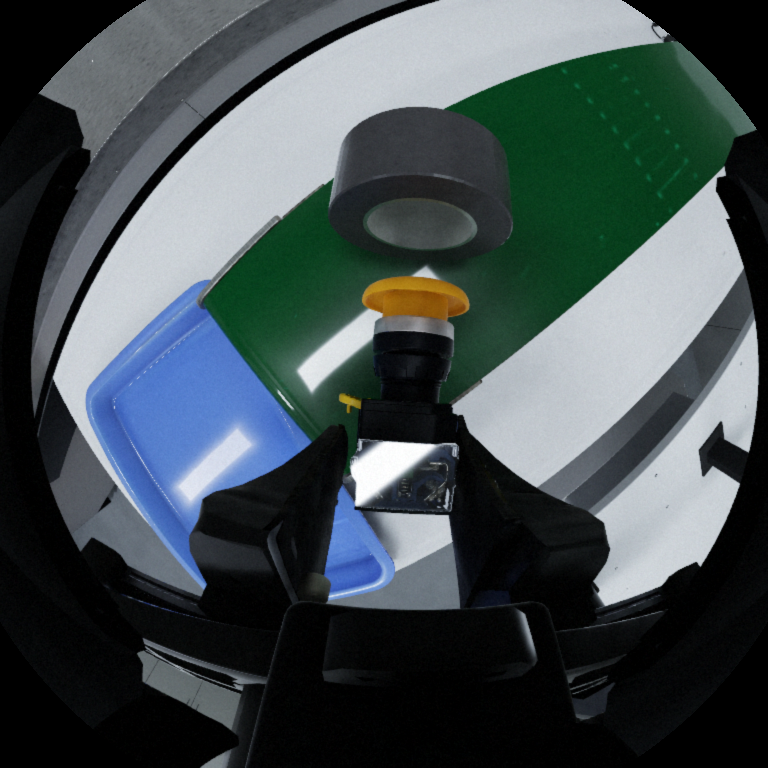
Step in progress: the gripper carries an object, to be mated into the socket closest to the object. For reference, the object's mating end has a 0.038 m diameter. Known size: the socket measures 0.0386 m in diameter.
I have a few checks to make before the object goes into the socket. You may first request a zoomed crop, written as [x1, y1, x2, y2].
[240, 80, 680, 520]
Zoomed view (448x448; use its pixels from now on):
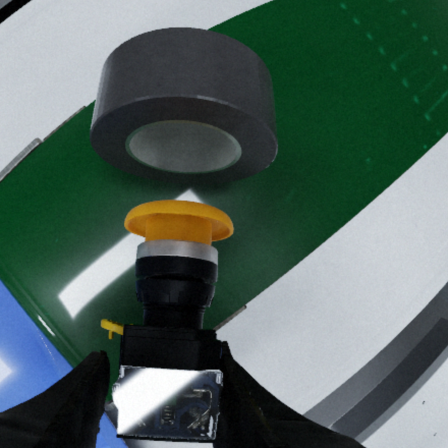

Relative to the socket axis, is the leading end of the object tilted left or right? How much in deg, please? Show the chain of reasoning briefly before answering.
Leading end at (179, 214)
50 mm back along its center line: (170, 358)
If it were straight, that would be at (167, 357)
The difference has a component of 2.7 px right
At about 2.91 px/mm, that's 2.7 / 2.91 = 0.9 mm
Its back end leans asin(0.9 / 50) = 1° that way, so its leading end points left
=> 1° left

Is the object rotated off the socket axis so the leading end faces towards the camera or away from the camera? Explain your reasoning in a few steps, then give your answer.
Leading end at (179, 214)
50 mm back along its center line: (170, 358)
If it were straight, that would be at (167, 357)
The difference has a component of 1.2 px towards the camera
At about 0.49 px/mm, that's 1.2 / 0.49 = 2.4 mm
Its back end leans asin(2.4 / 50) = 3° that way, so its leading end points away from the camera
=> away

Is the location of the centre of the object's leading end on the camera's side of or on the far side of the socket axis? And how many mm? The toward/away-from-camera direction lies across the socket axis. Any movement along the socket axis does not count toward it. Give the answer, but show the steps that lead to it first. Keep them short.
Leading end at (179, 214), socket at (183, 150)
Gap along the axis ≈ 23.8 mm
Pushed straight in, it lands at (183, 155)
Its miss has a component of 4.3 px away from the camera
Scale that way ≈ 1.21 px/mm
Offset = 4.3 / 1.21 = 3.6 mm
=> 3.6 mm to the far side

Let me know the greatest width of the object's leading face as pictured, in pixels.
100

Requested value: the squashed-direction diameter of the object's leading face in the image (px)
32

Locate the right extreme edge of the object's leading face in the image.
(228, 218)

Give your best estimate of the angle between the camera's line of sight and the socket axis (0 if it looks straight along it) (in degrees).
62

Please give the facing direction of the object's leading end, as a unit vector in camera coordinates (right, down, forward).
[0.07, -1.00, 0.03]

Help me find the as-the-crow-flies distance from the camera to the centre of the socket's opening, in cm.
11.9 cm
